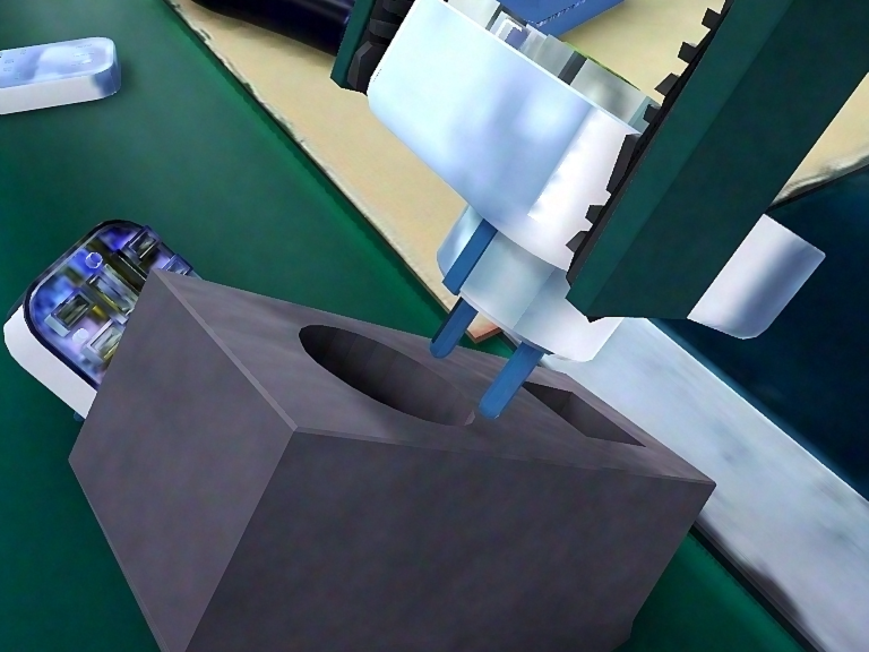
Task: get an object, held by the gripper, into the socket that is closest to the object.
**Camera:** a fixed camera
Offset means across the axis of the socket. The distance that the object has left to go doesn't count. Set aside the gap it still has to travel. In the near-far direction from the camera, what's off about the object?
It's too near the camera.
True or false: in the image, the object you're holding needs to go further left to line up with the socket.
True
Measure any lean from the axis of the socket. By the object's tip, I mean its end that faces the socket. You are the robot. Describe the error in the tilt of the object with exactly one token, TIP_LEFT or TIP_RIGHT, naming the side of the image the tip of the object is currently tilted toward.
TIP_LEFT
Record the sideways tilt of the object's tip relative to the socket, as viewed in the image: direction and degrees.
Left, 6°
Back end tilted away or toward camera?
toward
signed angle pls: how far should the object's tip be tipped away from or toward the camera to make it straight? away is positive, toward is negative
-6°
